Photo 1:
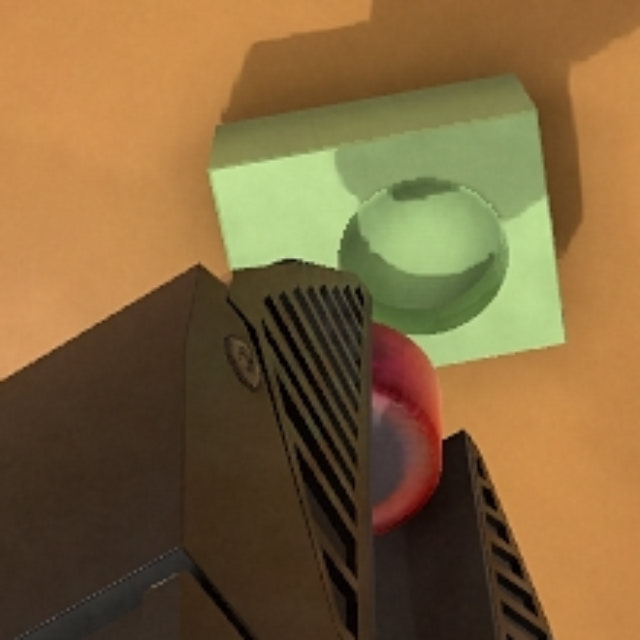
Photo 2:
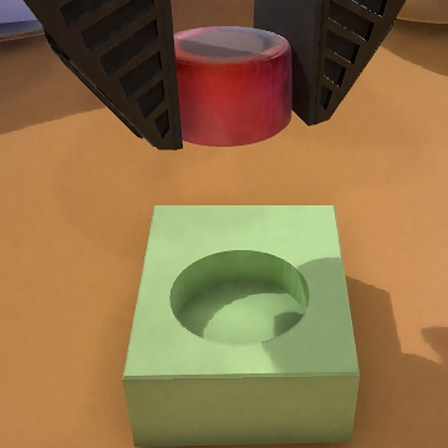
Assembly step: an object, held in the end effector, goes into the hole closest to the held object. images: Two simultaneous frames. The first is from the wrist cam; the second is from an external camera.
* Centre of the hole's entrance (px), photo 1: (423, 258)
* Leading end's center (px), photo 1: (352, 391)
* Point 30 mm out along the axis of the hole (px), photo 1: (446, 354)
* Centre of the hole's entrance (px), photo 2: (240, 293)
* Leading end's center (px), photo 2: (226, 122)
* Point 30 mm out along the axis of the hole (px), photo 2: (237, 168)
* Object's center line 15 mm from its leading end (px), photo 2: (222, 43)
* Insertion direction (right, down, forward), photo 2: [-0.04, 0.78, 0.63]
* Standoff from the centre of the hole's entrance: 31 mm
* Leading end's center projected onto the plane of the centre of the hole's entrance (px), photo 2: (231, 251)
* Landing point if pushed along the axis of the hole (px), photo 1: (343, 285)
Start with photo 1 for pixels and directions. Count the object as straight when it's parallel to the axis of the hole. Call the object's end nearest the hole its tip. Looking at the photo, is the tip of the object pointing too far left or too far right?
It's pointing too far right.
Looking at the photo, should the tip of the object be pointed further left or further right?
It should be pointed further left.
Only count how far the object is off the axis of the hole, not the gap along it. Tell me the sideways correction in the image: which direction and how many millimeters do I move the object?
Right, 14 mm
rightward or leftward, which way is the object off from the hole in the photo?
leftward
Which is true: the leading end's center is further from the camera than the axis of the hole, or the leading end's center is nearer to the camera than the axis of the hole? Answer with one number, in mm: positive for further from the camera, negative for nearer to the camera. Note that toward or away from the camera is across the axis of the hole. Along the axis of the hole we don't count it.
+2
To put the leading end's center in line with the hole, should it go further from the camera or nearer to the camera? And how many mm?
Nearer, 2 mm
